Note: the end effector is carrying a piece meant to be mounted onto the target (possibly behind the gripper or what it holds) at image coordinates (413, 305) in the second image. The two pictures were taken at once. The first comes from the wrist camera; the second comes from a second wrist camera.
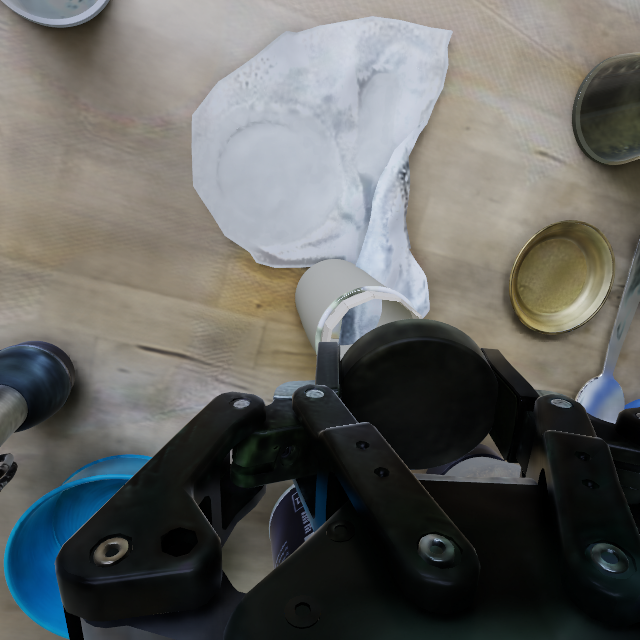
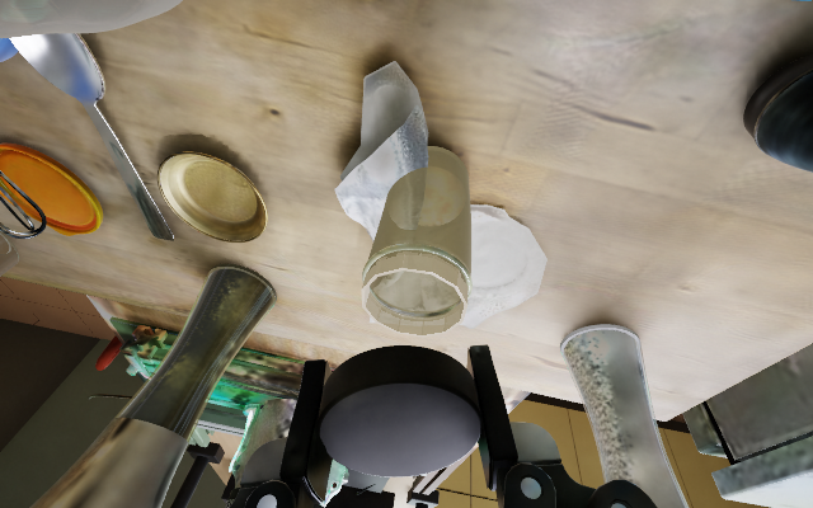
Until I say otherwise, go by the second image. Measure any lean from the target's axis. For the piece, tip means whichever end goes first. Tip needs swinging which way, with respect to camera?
Toward the camera.
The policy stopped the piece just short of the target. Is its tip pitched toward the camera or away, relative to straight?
Its tip is pitched away from the camera.
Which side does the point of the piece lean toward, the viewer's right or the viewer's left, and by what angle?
The viewer's left, 8°
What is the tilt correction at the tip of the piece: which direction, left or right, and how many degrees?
Right, 8°
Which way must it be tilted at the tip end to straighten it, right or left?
right
